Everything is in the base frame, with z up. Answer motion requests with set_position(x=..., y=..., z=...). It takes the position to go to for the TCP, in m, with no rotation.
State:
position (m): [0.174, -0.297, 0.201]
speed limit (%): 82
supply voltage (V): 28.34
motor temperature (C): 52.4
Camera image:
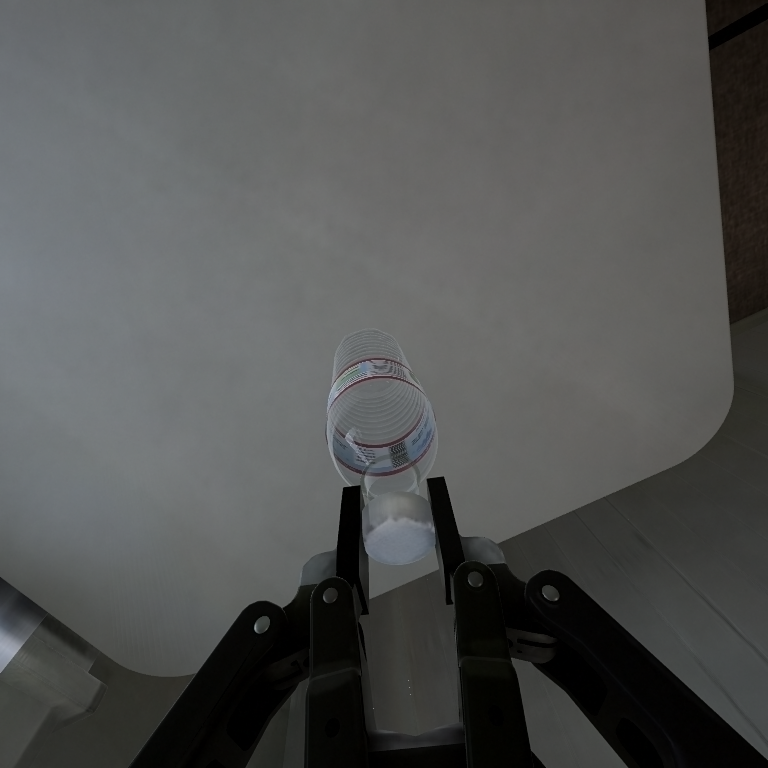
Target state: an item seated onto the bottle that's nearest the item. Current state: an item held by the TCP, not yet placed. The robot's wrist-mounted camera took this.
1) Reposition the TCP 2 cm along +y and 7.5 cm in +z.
set_position(x=0.174, y=-0.277, z=0.276)

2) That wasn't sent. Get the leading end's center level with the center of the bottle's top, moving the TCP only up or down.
set_position(x=0.174, y=-0.297, z=0.186)
